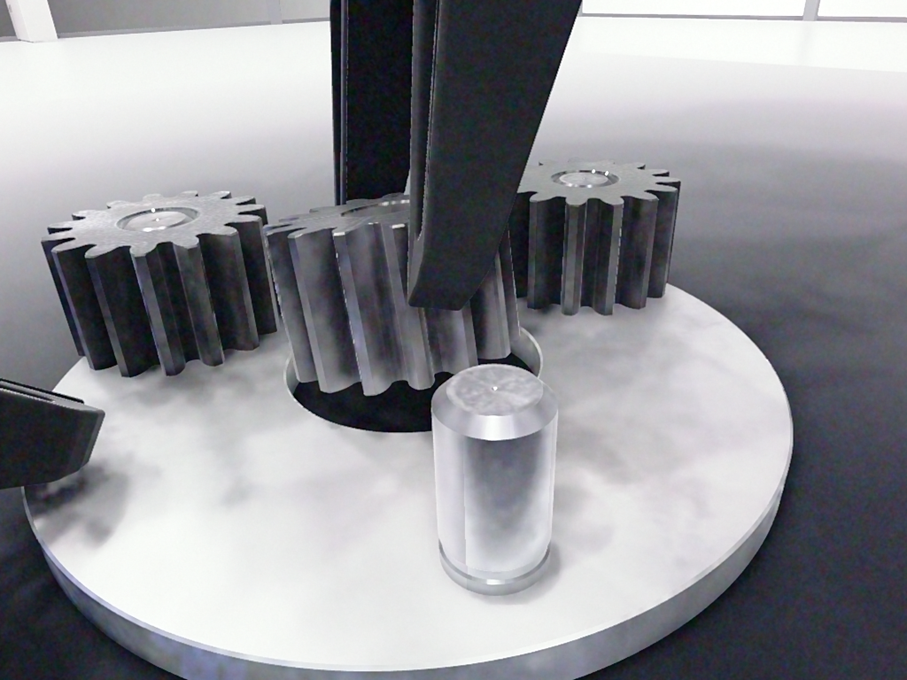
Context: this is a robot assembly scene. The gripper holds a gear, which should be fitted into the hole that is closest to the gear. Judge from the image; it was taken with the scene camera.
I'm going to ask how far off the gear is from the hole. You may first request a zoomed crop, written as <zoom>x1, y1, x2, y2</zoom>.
<zoom>170, 160, 690, 680</zoom>
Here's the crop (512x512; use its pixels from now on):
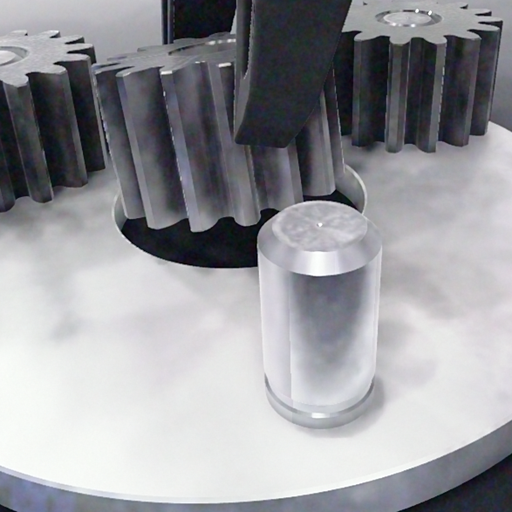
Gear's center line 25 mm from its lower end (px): (211, 53)
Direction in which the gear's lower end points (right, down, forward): [0.13, 0.93, 0.33]
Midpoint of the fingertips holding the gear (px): (215, 126)
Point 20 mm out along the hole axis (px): (234, 101)
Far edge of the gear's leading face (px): (233, 152)
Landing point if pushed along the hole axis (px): (235, 208)
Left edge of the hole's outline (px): (113, 202)
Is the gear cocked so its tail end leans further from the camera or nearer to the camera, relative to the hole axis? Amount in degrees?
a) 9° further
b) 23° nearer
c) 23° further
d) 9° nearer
a
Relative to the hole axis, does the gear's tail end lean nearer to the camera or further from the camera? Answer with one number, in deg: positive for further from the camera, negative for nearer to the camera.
9
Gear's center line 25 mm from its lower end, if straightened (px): (224, 57)
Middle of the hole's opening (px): (240, 194)
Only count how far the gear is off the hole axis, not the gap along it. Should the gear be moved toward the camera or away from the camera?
away from the camera
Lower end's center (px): (233, 184)
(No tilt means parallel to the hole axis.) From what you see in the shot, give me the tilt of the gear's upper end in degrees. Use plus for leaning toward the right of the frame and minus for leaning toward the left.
-5°
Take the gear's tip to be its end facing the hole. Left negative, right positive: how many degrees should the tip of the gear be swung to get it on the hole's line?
-5°
